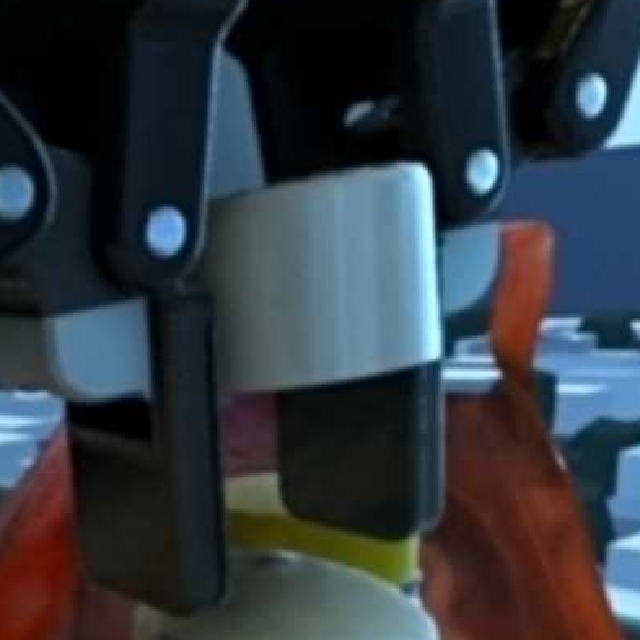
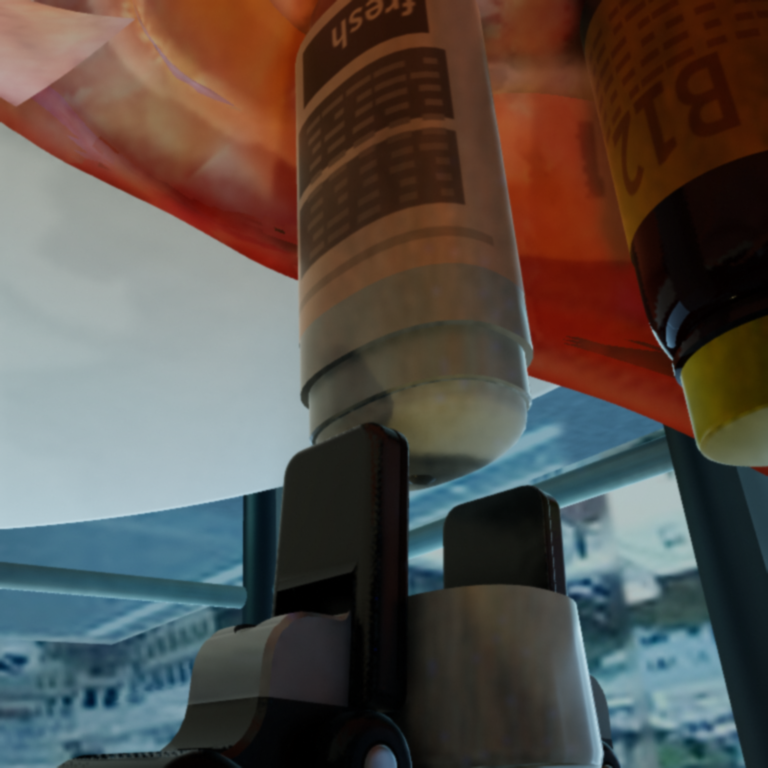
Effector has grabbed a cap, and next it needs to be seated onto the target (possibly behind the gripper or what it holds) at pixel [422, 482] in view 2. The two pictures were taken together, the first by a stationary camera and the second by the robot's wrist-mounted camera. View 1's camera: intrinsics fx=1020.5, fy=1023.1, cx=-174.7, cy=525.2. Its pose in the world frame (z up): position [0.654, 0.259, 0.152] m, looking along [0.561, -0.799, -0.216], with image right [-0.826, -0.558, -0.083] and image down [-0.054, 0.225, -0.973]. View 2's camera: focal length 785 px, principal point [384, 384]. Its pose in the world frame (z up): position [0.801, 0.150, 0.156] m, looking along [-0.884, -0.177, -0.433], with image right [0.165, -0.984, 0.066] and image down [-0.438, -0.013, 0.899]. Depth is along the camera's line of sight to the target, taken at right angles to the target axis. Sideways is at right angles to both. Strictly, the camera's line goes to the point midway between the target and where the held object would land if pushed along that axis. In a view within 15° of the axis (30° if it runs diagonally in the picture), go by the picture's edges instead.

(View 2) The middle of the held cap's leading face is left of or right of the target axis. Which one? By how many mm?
Left, 0.6 mm
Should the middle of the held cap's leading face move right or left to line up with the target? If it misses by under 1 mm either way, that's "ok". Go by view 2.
ok
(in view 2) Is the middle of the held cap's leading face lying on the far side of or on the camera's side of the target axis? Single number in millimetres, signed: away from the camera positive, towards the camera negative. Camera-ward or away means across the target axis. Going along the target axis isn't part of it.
-3.7
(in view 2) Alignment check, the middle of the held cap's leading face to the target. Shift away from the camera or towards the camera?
Away
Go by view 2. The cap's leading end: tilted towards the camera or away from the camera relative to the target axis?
Away
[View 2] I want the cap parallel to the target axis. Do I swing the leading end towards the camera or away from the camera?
Towards
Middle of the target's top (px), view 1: [276, 556]
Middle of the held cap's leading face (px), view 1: [246, 373]
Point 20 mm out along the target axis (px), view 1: [278, 402]
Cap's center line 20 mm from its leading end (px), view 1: [231, 210]
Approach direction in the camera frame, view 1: [0.08, 0.97, 0.22]
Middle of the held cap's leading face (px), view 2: [431, 627]
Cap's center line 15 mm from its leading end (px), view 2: [441, 737]
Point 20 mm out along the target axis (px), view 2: [433, 605]
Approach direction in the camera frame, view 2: [-0.07, -0.90, 0.43]
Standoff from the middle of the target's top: 23.8 mm
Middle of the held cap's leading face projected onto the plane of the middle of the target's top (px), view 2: [417, 475]
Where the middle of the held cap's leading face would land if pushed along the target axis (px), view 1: [245, 556]
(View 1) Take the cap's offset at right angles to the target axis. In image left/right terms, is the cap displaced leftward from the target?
Yes
